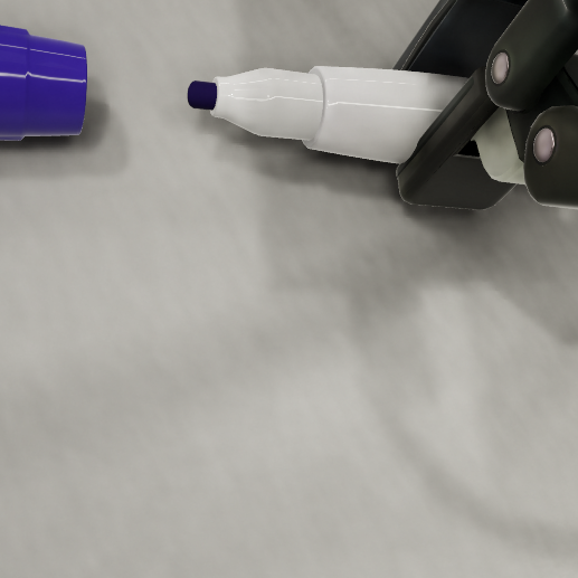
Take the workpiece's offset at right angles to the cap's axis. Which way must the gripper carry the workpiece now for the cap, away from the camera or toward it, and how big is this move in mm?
Away from the camera, 3.3 mm.

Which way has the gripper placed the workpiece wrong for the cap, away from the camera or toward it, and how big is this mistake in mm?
Toward the camera, 3.3 mm.

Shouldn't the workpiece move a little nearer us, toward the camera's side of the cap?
No

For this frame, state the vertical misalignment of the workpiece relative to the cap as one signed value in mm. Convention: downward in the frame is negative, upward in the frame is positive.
+1.0 mm

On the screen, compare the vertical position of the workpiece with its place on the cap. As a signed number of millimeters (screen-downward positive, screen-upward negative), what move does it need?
+1.0 mm

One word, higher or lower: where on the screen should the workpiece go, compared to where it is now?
lower
